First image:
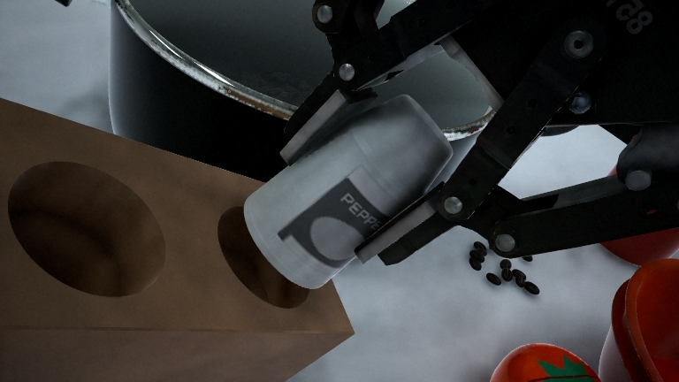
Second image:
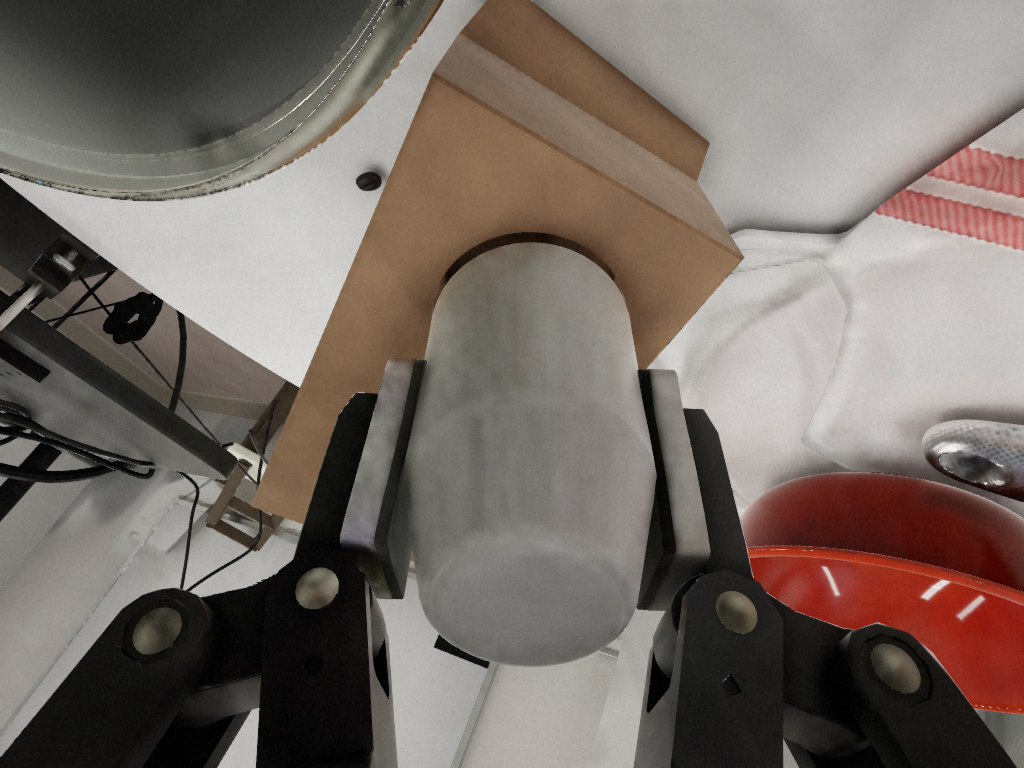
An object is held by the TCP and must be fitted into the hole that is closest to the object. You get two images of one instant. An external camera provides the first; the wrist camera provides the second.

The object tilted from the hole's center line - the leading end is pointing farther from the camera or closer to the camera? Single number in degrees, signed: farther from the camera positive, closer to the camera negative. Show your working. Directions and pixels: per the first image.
Leading end at [286, 240]
50 mm back along its center line: [384, 159]
If it were straight, that would be at [382, 161]
The difference has a component of 3.2 px farther from the camera
At about 0.81 px/mm, that's 3.2 / 0.81 = 4.0 mm
Its rear end leans asin(4.0 / 50) = 5° that way, so its leading end points closer to the camera
Final answer: -5

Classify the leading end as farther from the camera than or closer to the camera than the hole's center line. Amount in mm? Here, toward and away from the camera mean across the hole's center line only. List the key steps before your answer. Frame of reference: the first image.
The first image: leading end at [286, 240], hole at [266, 255]
The second image: leading end at [530, 336], hole at [528, 323]
Let g be the gap along the axis, d the offset away from the first image's camera, and s the offset downward in the first image
s ≈ 0.5 mm
In the first image it looks 9.5 mm out along the axis: 0.84 g + 0.54 d = 9.5
In the second image it looks 2.9 mm out along the axis: 0.53 g - 0.84 d - 0.05 s = 2.9
Solving: g = 9.6 mm, d = 2.6 mm
Final answer: 2.6 mm farther
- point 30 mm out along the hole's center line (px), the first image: [320, 210]
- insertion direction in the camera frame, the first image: [-0.71, 0.59, 0.38]
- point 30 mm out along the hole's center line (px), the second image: [527, 404]
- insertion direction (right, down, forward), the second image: [0.03, -0.62, 0.79]
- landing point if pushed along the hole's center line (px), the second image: [530, 314]
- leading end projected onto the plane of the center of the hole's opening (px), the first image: [270, 254]
